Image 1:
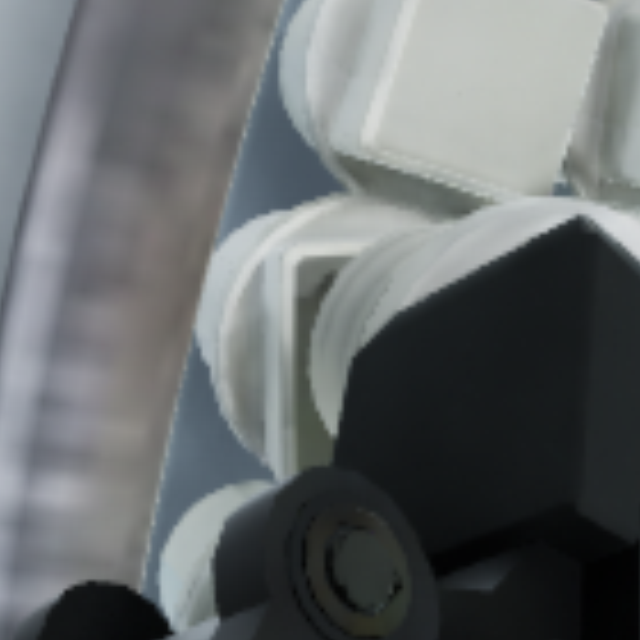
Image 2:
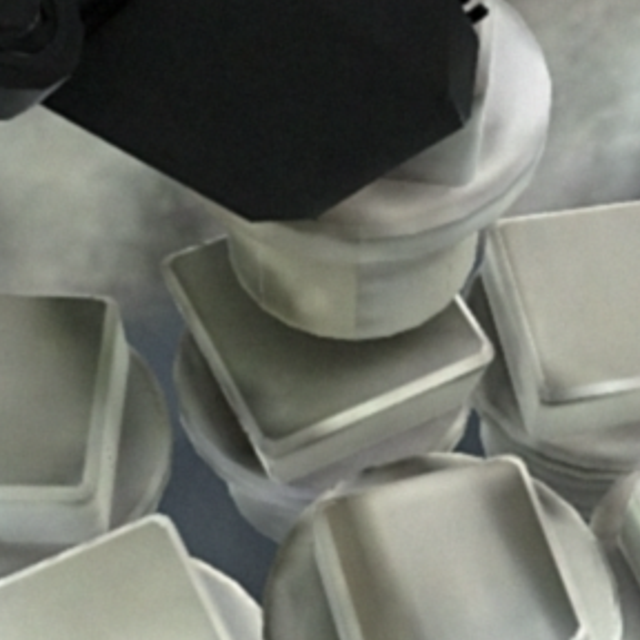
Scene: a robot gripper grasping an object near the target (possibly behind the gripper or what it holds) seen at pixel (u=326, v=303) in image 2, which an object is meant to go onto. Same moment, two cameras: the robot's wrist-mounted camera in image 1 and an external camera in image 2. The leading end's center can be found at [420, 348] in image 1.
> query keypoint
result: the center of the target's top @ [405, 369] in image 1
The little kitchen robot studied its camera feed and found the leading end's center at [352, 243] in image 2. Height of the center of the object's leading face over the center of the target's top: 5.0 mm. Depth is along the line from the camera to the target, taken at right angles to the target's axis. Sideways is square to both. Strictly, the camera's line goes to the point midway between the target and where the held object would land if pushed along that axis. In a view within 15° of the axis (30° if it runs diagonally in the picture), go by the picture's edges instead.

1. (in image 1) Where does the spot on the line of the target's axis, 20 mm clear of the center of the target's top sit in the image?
[537, 435]
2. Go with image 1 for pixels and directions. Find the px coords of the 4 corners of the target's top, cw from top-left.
[285, 246], [521, 234], [512, 476], [287, 512]
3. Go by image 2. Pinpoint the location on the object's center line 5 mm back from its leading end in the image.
[353, 203]
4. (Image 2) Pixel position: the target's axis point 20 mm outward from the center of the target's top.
[325, 140]
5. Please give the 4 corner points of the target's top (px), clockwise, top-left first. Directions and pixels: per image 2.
[152, 254], [381, 168], [502, 353], [262, 457]
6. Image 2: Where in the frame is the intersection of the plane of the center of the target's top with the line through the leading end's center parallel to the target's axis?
[352, 279]
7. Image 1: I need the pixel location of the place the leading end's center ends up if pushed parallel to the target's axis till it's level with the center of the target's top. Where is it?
[392, 335]
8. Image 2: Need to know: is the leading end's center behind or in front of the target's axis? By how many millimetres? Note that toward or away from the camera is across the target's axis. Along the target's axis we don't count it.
2 mm behind
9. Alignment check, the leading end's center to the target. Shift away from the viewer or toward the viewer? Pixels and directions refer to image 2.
toward
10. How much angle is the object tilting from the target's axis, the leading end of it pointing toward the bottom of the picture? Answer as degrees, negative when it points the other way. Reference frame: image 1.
0
